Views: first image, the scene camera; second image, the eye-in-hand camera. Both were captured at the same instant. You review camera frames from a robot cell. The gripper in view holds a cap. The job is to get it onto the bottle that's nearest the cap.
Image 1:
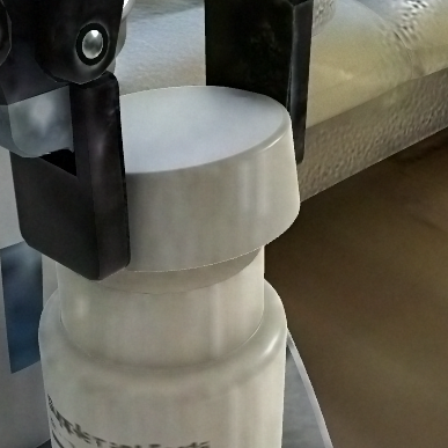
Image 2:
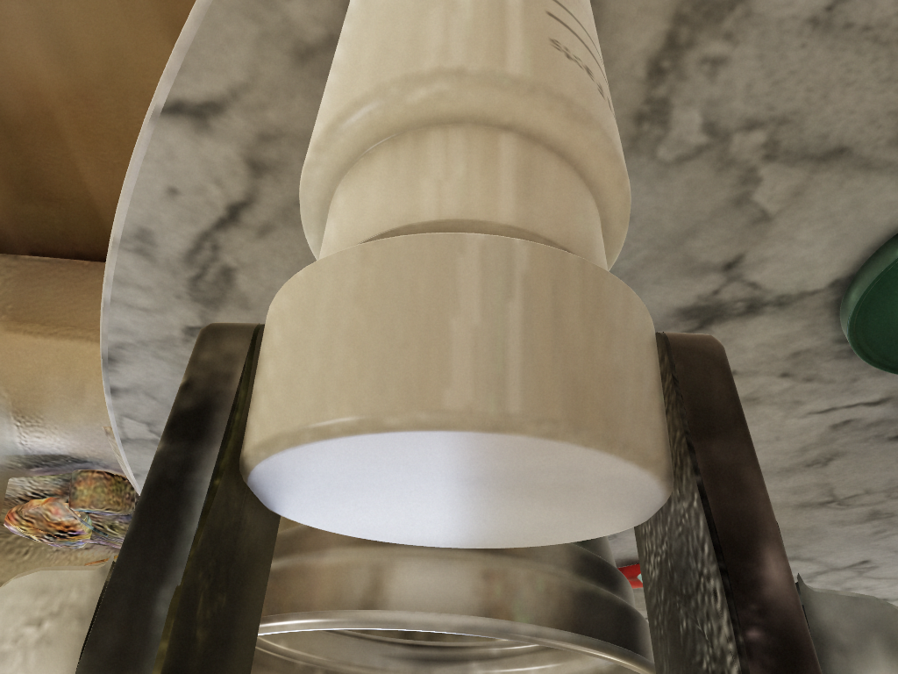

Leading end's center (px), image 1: (181, 214)
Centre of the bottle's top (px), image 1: (160, 231)
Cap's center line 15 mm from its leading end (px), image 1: (169, 142)
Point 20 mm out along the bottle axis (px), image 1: (157, 142)
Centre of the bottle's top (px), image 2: (461, 340)
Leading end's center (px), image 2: (460, 351)
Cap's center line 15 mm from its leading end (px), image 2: (456, 472)
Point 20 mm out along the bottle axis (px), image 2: (457, 476)
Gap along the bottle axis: 6.3 mm
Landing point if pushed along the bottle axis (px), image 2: (461, 311)
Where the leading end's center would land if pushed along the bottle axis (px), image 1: (181, 241)
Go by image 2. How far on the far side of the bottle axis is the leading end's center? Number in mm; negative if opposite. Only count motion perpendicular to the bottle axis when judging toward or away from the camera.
-5.7
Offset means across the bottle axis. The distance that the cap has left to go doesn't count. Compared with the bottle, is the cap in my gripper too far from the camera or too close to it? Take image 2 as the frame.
It's too close to the camera.
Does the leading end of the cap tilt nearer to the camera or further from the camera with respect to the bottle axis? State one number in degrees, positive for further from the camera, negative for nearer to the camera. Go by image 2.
-10
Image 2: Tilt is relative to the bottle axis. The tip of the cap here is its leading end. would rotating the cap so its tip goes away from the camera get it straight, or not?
yes
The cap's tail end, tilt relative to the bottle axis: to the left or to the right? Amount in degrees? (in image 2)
0°
